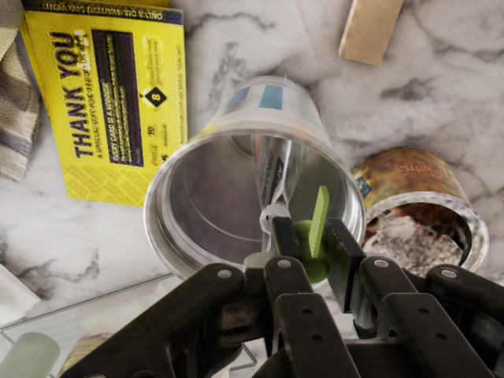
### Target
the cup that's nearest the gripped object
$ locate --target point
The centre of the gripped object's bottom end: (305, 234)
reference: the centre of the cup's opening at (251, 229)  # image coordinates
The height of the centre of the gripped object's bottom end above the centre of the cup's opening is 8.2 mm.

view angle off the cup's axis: 38 deg
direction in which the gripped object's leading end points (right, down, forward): [0.00, -0.54, 0.84]
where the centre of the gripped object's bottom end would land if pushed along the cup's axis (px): (305, 222)

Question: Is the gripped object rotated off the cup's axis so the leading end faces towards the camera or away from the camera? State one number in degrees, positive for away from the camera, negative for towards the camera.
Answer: 0

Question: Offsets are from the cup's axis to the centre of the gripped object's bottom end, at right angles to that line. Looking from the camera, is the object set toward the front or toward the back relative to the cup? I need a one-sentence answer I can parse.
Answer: It is set toward the front.

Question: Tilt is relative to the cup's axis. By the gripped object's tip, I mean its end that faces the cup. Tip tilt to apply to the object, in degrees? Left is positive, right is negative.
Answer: -6°

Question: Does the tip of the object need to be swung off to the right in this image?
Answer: Yes.

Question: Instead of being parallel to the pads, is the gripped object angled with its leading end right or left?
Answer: right
